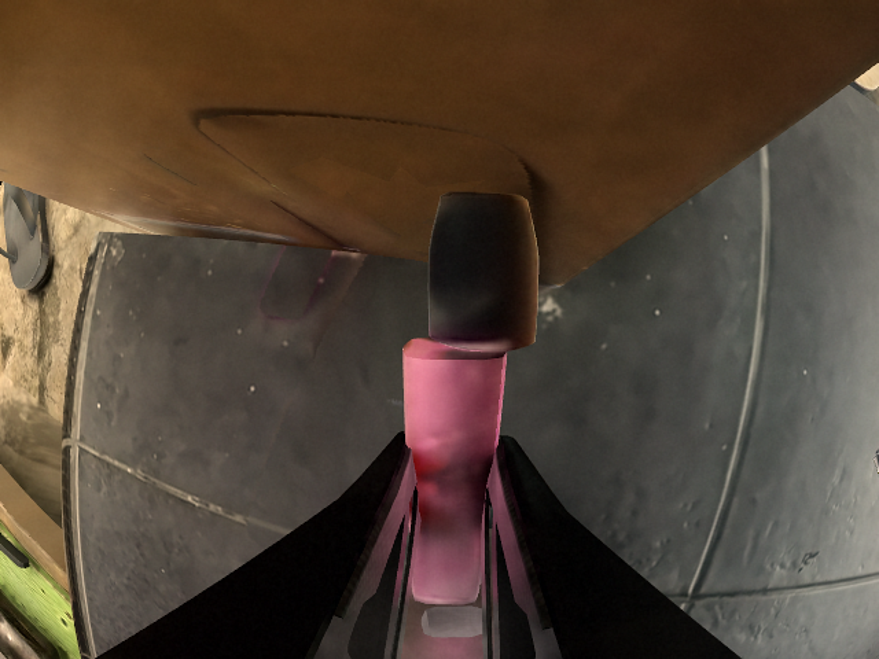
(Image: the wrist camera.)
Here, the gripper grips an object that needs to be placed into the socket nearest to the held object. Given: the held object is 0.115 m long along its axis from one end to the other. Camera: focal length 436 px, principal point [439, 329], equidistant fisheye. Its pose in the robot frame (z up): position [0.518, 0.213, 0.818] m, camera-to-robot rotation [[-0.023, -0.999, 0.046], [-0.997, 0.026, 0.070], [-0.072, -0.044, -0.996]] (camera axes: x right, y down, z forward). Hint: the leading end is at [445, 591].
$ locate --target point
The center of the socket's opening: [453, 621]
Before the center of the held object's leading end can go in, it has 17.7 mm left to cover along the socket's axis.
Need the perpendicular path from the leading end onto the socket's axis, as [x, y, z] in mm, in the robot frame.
[-1.1, -2.0, 2.1]
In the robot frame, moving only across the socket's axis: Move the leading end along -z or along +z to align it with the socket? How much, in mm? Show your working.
Move right ≈ 1.7 mm, along [0.06, -0.99, -0.10]
Move farther from the camera ≈ -2.6 mm, along [0.46, 0.11, -0.88]
z: 1.7 × -0.1 + -2.6 × -0.88 = 2.1 mm
Final answer: +z, 2.1 mm
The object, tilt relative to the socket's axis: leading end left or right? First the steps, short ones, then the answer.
Leading end at [445, 591]
50 mm back along its center line: [449, 481]
If it were straight, that would be at [435, 483]
The difference has a component of 14.7 px right
At about 4.25 px/mm, that's 14.7 / 4.25 = 3.5 mm
Its tail end leans asin(3.5 / 50) = 4° that way, so its leading end points left
Final answer: Left
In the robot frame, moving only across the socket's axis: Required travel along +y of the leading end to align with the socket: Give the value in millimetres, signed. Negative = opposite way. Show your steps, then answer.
Move right ≈ 1.7 mm, along [0.06, -0.99, -0.10]
Move farther from the camera ≈ -2.6 mm, along [0.46, 0.11, -0.88]
y: 1.7 × -0.99 + -2.6 × 0.11 = -2.0 mm
Final answer: -2.0
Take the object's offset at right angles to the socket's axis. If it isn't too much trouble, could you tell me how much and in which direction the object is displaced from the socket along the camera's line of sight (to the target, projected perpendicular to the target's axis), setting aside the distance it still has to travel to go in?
2.6 mm away from the camera
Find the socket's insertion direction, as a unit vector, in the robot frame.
[-0.89, 0.00, -0.46]
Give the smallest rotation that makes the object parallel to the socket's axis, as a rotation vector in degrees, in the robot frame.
[-2, -1, 3]
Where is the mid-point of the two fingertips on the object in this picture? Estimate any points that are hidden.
[451, 457]
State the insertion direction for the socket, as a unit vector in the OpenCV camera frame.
[0.06, 0.90, 0.42]
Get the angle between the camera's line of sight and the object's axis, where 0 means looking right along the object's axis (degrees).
32 degrees
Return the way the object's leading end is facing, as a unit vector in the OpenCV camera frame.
[-0.01, 0.91, 0.41]
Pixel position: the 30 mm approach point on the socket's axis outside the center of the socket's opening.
[450, 577]
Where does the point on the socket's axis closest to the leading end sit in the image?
[451, 597]
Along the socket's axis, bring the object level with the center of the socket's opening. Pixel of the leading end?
[447, 615]
